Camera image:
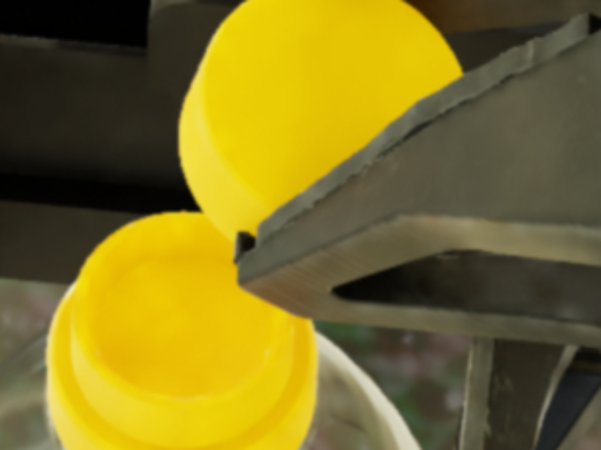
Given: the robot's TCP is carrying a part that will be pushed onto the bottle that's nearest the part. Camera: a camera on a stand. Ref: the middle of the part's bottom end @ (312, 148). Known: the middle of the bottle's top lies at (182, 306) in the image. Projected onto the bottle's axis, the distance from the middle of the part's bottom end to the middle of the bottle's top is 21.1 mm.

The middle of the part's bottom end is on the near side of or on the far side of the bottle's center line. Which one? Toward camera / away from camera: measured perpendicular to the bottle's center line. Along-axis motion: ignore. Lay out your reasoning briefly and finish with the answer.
Bottom at (312, 148), bottle at (182, 306)
Gap along the axis ≈ 21.1 mm
Pushed straight on, it lands at (305, 244)
Its miss has a component of 65.9 px to the far side
Scale that way ≈ 7.81 px/mm
Offset = 65.9 / 7.81 = 8.4 mm
Answer: far side
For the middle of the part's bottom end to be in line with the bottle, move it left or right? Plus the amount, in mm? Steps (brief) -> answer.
Bottom at (312, 148), bottle at (182, 306)
Gap along the axis ≈ 21.1 mm
Pushed straight on, it lands at (305, 244)
Its miss has a component of 120.5 px right
Scale that way ≈ 8.88 px/mm
Offset = 120.5 / 8.88 = 13.6 mm
Answer: 13.6 mm left
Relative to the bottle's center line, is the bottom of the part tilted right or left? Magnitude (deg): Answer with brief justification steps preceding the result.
Bottom at (312, 148)
10 mm back along its center line: (332, 108)
If it were straight, that would be at (316, 98)
The difference has a component of 16.5 px right
At about 9.66 px/mm, that's 16.5 / 9.66 = 1.7 mm
Its tail end leans asin(1.7 / 10) = 10° that way, so its bottom points left
Answer: 10° left
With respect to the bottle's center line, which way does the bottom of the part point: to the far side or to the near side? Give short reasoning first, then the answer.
Bottom at (312, 148)
10 mm back along its center line: (332, 108)
If it were straight, that would be at (316, 98)
The difference has a component of 9.2 px to the near side
At about 8.25 px/mm, that's 9.2 / 8.25 = 1.1 mm
Its tail end leans asin(1.1 / 10) = 6° that way, so its bottom points to the far side
Answer: far side
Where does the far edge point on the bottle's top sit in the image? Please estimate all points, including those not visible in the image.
(187, 208)
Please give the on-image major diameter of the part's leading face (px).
272
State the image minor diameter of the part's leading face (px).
243
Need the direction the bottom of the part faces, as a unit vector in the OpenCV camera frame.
[-0.16, 0.31, 0.94]
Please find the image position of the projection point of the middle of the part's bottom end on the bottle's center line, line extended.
(182, 212)
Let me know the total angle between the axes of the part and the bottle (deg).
12
